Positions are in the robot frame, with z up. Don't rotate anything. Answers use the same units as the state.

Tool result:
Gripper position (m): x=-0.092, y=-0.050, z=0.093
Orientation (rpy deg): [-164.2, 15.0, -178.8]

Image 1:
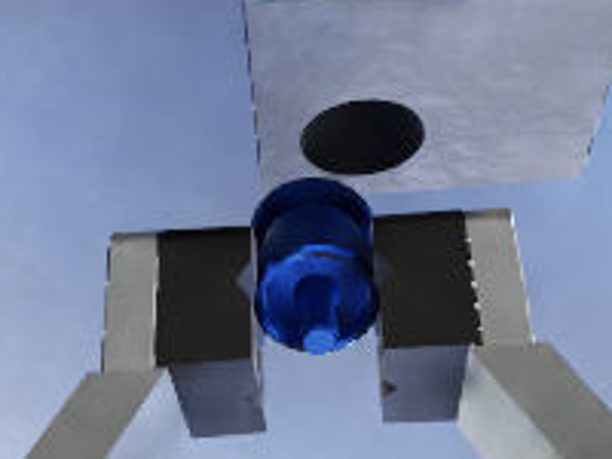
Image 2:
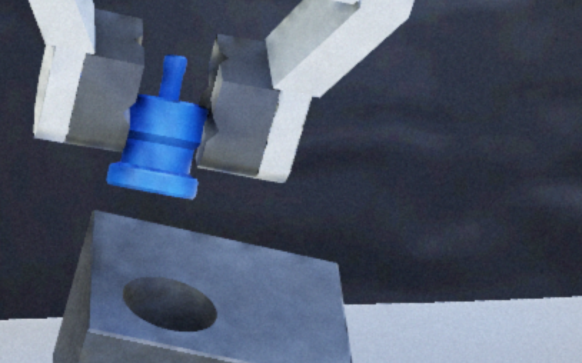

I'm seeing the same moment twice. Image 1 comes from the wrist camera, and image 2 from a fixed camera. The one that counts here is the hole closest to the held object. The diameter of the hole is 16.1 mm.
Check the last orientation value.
[-164.2, 15.0, -178.8]

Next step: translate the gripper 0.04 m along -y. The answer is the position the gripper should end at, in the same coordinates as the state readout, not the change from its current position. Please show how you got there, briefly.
Now at x=-0.092, y=-0.050, z=0.093
Move by x=0.000, y=-0.040, z=0.000
x: -0.092 + 0.000 = -0.092
y: -0.050 - 0.040 = -0.090
z: 0.093 + 0.000 = 0.093
Answer: x=-0.092, y=-0.090, z=0.093
